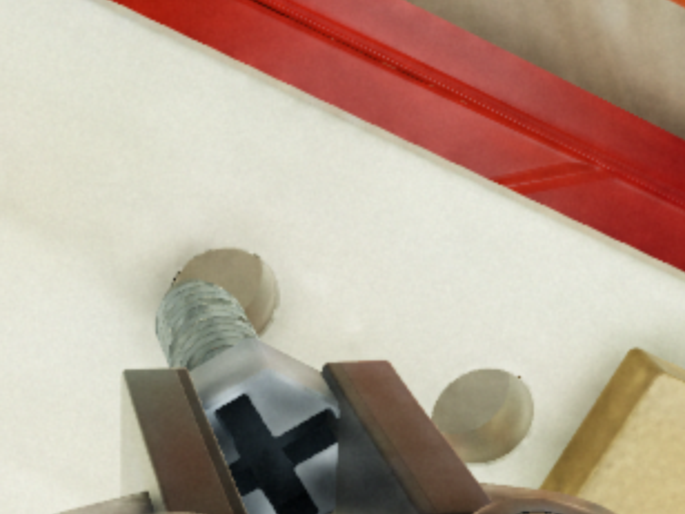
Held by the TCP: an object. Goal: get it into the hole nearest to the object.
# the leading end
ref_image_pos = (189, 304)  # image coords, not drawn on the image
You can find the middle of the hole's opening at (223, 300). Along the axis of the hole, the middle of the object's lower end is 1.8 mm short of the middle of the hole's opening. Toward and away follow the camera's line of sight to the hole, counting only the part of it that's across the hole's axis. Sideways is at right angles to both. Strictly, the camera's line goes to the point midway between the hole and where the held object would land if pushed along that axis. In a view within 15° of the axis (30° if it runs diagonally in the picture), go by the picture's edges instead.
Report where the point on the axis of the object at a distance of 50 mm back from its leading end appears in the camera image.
(264, 457)
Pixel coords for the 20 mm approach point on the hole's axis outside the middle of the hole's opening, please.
(253, 358)
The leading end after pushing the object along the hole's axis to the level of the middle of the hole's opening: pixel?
(187, 299)
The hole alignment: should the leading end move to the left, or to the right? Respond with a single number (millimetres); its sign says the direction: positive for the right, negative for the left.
4.1
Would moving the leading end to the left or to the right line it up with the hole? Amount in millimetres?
Right, 4.1 mm
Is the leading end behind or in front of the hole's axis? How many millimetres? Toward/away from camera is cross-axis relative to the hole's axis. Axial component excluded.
In front, 2.3 mm
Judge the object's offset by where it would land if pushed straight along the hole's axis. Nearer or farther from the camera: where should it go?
farther
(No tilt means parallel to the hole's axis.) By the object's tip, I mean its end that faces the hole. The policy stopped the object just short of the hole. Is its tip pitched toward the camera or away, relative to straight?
Its tip is pitched away from the camera.
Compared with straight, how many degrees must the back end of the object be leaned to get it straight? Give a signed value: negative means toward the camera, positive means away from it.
+2°
